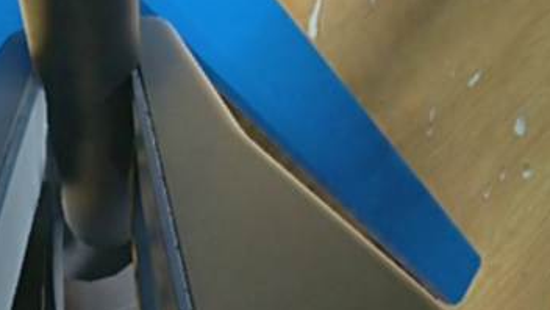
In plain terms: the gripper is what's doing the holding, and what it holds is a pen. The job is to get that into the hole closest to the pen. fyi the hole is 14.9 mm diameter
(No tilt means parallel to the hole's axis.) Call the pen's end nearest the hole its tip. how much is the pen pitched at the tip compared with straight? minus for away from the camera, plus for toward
-17°
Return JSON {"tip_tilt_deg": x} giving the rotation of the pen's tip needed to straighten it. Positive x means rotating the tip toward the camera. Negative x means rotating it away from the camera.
{"tip_tilt_deg": 17}
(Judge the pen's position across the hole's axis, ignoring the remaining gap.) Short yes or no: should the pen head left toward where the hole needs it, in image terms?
Yes
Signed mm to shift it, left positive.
2.5 mm
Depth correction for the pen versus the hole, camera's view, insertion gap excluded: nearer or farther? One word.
nearer
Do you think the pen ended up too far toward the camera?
No
